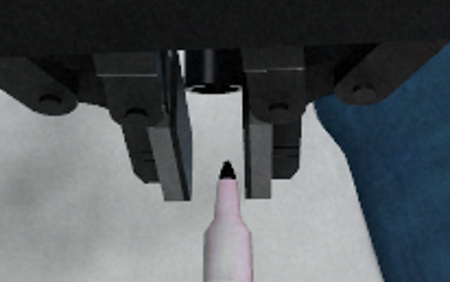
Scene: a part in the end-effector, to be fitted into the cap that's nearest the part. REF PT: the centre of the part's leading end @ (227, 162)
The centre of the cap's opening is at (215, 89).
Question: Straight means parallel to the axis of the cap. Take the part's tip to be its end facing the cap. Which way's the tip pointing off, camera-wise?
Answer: Away from the camera.
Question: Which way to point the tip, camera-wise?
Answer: Toward the camera.
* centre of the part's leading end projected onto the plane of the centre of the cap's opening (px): (225, 87)
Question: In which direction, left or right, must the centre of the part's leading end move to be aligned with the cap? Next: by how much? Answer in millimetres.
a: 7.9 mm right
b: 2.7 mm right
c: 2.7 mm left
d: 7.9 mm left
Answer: c
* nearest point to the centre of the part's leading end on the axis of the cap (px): (216, 163)
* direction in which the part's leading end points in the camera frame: [0.02, -0.84, 0.54]
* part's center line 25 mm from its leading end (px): (227, 254)
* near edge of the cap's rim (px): (214, 85)
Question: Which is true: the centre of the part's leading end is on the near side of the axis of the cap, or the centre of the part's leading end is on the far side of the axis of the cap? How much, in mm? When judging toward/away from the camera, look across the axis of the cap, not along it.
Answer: Can't tell exactly from this view: probably between 11.0 mm to the near side and 4.0 mm to the far side. I'd look again from closer, or from another side.
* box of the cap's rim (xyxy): [191, 85, 239, 93]
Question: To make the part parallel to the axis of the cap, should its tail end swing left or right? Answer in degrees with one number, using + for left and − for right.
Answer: -1.1
